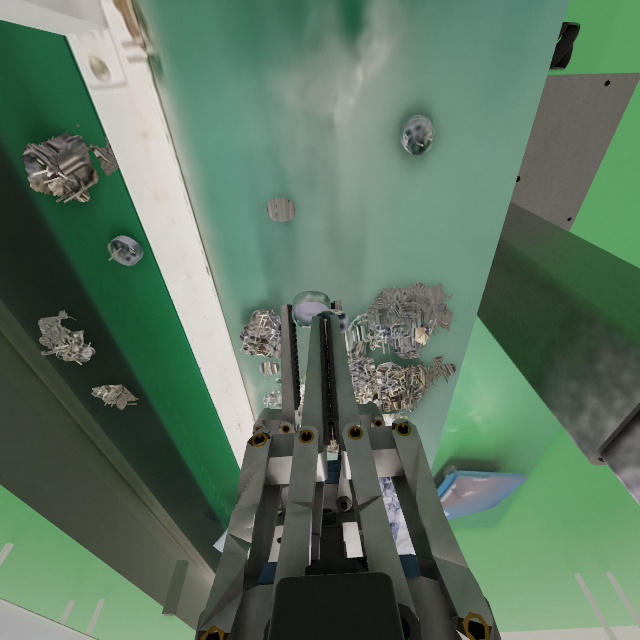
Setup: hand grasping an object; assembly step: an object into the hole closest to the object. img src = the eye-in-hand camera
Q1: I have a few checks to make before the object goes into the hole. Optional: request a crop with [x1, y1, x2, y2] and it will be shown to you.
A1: [260, 250, 410, 400]
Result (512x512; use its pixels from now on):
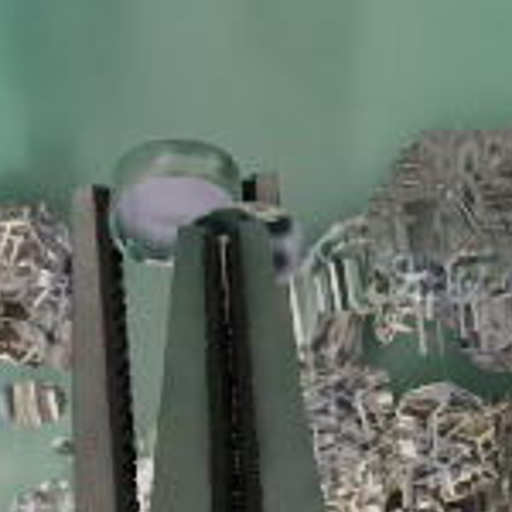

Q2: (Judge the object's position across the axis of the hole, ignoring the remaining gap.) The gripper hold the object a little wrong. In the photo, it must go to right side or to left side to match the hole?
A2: Left side

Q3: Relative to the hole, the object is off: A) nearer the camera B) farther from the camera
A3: B

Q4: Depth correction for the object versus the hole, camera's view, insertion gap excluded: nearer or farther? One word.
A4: nearer
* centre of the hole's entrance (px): [176, 221]
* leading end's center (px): [243, 246]
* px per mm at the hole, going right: 5.1
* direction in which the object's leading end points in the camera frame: [-0.02, -0.57, 0.82]
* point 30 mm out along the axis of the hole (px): [177, 319]
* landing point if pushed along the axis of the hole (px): [241, 226]
